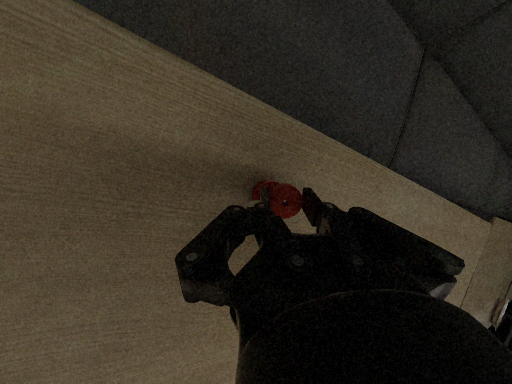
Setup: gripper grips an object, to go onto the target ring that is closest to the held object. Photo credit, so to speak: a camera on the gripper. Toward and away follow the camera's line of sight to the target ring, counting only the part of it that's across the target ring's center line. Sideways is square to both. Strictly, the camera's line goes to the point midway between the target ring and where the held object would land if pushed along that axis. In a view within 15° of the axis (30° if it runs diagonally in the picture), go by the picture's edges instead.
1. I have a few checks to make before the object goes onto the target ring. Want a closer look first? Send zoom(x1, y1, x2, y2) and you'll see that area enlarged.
zoom(230, 140, 330, 240)
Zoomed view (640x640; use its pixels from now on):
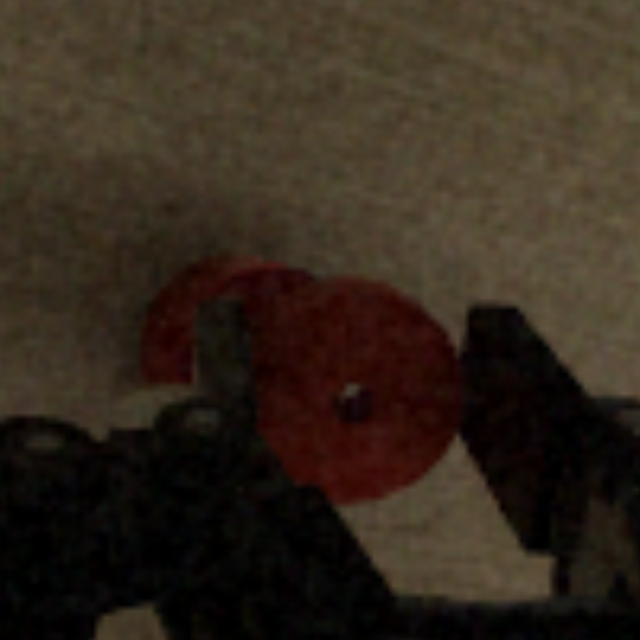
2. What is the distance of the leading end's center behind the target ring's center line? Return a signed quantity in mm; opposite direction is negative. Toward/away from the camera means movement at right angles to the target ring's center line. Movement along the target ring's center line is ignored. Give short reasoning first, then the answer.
Leading end at (340, 380), target ring at (269, 366)
Gap along the axis ≈ 17.9 mm
Pushed straight on, it lands at (283, 357)
Its miss has a component of 10.0 px away from the viewer
Scale that way ≈ 4.65 px/mm
Offset = 10.0 / 4.65 = 2.2 mm
Answer: 2.2
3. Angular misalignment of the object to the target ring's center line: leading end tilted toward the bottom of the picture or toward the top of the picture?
Up
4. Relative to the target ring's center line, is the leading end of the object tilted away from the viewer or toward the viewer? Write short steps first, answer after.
Leading end at (340, 380)
10 mm back along its center line: (352, 404)
If it were straight, that would be at (377, 395)
The difference has a component of 15.6 px toward the viewer
At about 5.06 px/mm, that's 15.6 / 5.06 = 3.1 mm
Its tail end leans asin(3.1 / 10) = 18° that way, so its leading end points away from the viewer
Answer: Away
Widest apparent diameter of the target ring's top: 204 px
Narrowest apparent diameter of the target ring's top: 170 px
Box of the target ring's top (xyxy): [177, 265, 354, 464]
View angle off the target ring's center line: 34°
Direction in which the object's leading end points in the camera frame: [-0.03, -0.34, 0.94]
